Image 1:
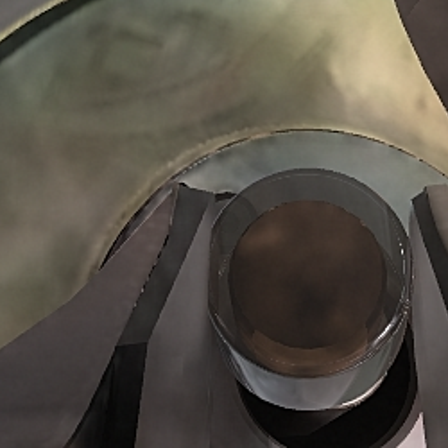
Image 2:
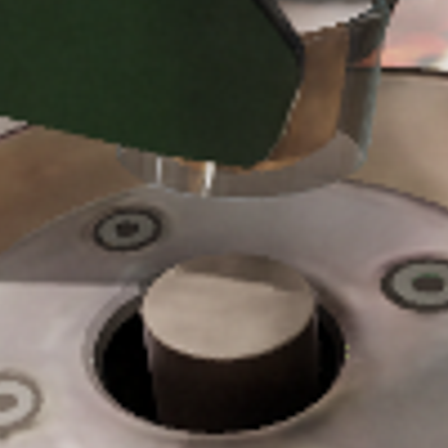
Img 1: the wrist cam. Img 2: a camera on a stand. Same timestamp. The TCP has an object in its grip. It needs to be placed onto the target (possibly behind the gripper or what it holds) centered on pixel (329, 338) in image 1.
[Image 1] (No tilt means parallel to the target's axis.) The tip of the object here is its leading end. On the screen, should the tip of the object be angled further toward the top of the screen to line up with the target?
Yes
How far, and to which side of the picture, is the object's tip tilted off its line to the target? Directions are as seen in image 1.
14° to the right
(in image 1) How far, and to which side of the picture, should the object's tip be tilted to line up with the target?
14° to the left
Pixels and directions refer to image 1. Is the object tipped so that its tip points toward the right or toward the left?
Its tip points toward the right.
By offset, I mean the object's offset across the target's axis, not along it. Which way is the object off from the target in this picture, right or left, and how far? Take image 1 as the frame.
Left, 7 mm
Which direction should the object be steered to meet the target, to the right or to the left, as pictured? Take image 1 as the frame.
It should be steered to the right.
